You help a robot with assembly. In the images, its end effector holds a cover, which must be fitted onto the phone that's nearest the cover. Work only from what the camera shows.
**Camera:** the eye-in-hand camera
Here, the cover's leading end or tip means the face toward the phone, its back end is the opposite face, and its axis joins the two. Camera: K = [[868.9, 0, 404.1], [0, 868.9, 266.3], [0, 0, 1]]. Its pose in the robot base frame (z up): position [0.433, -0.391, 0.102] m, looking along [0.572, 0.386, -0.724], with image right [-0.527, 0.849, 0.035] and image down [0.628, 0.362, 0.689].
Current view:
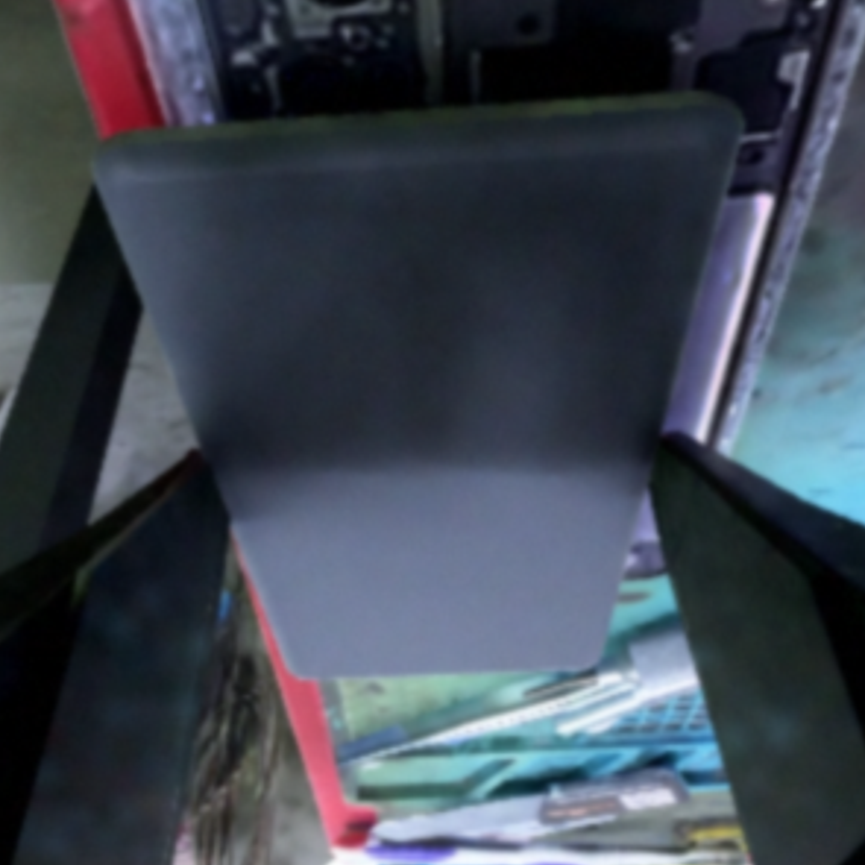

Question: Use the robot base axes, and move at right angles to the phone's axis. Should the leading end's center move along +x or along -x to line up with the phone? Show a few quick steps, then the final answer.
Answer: Move right ≈ 15.9 mm, along [-0.63, 0.78, 0.00]
Move farther from the camera ≈ -8.9 mm, along [0.78, 0.63, 0.00]
x: 15.9 × -0.63 + -8.9 × 0.78 = -17.0 mm
Final answer: -x
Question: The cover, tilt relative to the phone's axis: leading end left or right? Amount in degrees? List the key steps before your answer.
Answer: Leading end at [432, 489]
10 mm back along its center line: [435, 544]
If it were straight, that would be at [436, 543]
The difference has a component of 1.2 px left
At about 6.19 px/mm, that's 1.2 / 6.19 = 0.2 mm
Its back end leans asin(0.2 / 10) = 1° that way, so its leading end points right
Final answer: Right, 1 deg
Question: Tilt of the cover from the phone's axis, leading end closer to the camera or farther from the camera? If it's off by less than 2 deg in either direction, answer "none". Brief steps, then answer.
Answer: Leading end at [432, 489]
10 mm back along its center line: [435, 544]
If it were straight, that would be at [436, 543]
The difference has a component of 0.7 px farther from the camera
At about 3.13 px/mm, that's 0.7 / 3.13 = 0.2 mm
Its back end leans asin(0.2 / 10) = 1° that way, so its leading end points closer to the camera
Final answer: none
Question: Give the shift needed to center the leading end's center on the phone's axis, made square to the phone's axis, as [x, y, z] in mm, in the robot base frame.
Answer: [-16.9, 6.8, 0.0]
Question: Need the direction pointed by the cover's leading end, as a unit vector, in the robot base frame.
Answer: [-0.03, 0.00, -1.00]
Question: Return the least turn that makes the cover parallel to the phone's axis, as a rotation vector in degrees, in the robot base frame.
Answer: [0, -2, 0]
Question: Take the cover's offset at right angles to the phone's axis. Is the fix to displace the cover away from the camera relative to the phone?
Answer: No
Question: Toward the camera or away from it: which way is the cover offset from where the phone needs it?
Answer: Away
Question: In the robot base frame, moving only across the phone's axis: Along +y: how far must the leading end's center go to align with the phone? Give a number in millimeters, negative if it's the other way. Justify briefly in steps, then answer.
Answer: Move right ≈ 15.9 mm, along [-0.63, 0.78, 0.00]
Move farther from the camera ≈ -8.9 mm, along [0.78, 0.63, 0.00]
y: 15.9 × 0.78 + -8.9 × 0.63 = 6.8 mm
Final answer: 6.8
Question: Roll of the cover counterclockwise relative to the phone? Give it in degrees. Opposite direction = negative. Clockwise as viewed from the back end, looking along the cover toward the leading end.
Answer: -1
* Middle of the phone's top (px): [520, 421]
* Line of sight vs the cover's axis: 59 deg
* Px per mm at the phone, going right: 6.0
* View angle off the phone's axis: 54 deg
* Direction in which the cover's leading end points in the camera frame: [-0.02, -0.71, 0.71]
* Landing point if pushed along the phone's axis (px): [430, 460]
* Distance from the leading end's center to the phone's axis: 18.2 mm
